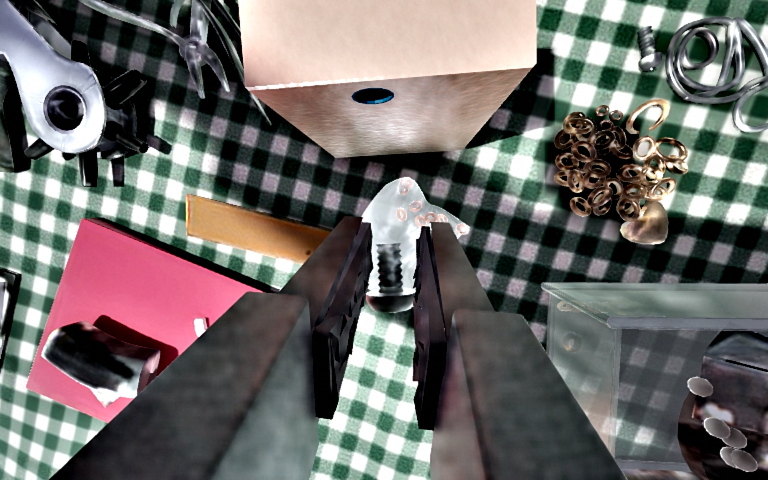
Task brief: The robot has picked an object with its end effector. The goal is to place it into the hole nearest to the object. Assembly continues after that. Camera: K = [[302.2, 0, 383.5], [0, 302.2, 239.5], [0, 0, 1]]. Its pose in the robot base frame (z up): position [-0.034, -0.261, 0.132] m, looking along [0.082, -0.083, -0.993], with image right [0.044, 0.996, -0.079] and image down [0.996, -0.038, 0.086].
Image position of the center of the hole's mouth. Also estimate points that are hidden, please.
[373, 96]
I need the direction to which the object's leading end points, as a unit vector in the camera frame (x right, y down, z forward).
[-0.05, -1.00, 0.01]
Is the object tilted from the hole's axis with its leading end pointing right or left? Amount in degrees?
Left, 0.6°
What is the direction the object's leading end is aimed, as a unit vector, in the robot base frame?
[-1.00, -0.02, -0.09]
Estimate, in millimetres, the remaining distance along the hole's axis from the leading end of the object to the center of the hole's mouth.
32.5 mm
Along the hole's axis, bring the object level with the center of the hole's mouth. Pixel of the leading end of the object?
[382, 102]
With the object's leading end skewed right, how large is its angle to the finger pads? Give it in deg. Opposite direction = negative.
-7.4
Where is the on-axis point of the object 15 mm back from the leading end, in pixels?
[392, 306]
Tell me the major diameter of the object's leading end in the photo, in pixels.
25 px
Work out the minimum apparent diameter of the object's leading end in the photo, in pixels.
0 px
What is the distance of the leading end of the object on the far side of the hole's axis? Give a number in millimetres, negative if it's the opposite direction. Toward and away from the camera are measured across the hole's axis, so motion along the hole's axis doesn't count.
+3.7
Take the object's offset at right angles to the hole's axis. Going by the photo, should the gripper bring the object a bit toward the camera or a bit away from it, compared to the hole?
A bit toward the camera, 3.7 mm.
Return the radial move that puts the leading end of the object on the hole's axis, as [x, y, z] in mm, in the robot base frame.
[0.0, -1.7, 3.8]
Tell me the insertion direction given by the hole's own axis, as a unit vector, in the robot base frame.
[-1.00, 0.00, 0.00]
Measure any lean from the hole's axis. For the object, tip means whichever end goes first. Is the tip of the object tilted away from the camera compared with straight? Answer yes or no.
yes
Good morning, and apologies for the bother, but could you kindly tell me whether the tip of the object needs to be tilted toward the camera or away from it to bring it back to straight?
Toward
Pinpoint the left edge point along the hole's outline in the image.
[354, 97]
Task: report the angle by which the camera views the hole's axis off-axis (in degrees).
69.3°
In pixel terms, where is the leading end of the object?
[388, 243]
